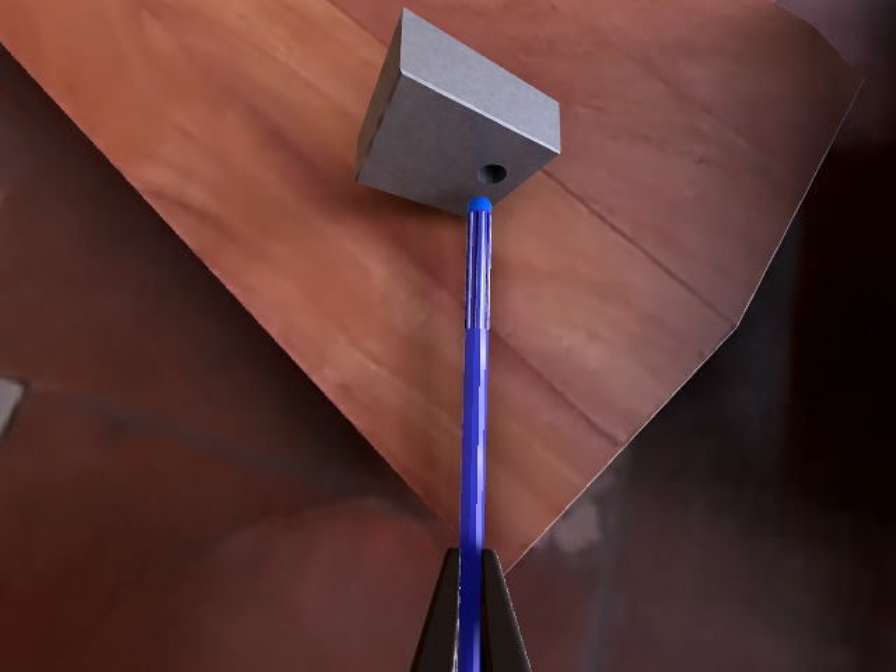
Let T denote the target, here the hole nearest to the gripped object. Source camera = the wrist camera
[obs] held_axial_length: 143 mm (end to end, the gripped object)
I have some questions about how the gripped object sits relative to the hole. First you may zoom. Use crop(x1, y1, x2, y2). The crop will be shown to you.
crop(370, 130, 560, 320)
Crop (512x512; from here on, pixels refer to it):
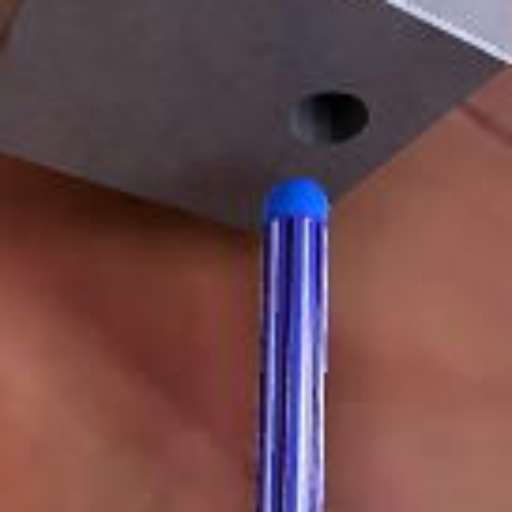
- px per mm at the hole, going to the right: 10.0
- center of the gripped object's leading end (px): (296, 189)
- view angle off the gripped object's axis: 63 degrees
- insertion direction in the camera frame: [0.02, -0.99, 0.15]
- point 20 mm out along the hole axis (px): (328, 305)
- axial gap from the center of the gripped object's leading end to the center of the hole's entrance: 4.6 mm
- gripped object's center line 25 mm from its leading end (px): (290, 421)
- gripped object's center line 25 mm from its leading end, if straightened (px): (294, 416)
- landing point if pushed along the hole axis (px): (296, 150)
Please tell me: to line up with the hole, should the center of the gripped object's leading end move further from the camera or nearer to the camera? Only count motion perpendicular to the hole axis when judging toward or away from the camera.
nearer
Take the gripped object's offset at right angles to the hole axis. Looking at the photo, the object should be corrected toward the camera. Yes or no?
Yes
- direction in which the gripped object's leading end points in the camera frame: [0.03, -1.00, 0.07]
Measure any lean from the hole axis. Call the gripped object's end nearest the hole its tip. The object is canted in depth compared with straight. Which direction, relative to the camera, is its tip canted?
Toward the camera
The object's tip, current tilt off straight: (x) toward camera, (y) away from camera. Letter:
x
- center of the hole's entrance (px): (328, 119)
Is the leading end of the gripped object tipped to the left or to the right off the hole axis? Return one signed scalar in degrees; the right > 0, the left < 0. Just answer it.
1
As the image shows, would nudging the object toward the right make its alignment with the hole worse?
No
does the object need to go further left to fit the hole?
no
